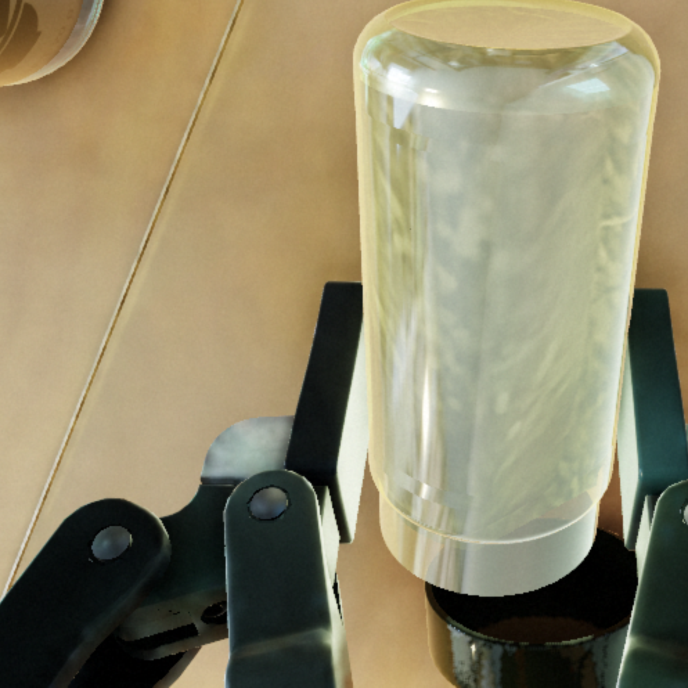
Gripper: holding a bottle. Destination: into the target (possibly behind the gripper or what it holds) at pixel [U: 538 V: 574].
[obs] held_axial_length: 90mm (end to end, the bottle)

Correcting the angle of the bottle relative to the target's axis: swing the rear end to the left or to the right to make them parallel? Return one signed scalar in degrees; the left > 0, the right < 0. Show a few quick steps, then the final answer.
Leading end at (488, 513)
50 mm back along its center line: (498, 272)
If it were straight, that would be at (478, 249)
The difference has a component of 20.1 px to the right
At about 6.1 px/mm, that's 20.1 / 6.1 = 3.3 mm
Its rear end leans asin(3.3 / 50) = 4° that way, so its leading end points to the left
=> 4
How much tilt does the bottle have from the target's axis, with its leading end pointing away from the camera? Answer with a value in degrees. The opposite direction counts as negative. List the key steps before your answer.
If it were straight, the bottle would be seen about 60° from end-on
It's seen about 48° from end-on
Its rear end leans 60 - 48 = 12° nearer to the camera, so its leading end points further from the camera
=> 12
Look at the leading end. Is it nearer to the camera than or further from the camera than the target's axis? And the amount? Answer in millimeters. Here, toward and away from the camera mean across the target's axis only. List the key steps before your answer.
Leading end at (488, 513), target at (538, 574)
Gap along the axis ≈ 15.6 mm
Pushed straight in, it lands at (491, 587)
Its miss has a component of 11.9 px nearer to the camera
Scale that way ≈ 3.03 px/mm
Offset = 11.9 / 3.03 = 3.9 mm
=> 3.9 mm nearer
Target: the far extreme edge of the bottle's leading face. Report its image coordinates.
(490, 446)
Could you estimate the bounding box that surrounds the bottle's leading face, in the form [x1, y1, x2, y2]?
[380, 446, 596, 595]
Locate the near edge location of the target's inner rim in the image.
(543, 643)
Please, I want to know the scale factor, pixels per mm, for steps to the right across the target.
5.2
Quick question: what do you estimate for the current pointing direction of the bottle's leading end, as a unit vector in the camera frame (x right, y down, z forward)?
[-0.04, 0.88, 0.48]
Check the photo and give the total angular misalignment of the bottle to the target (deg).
13
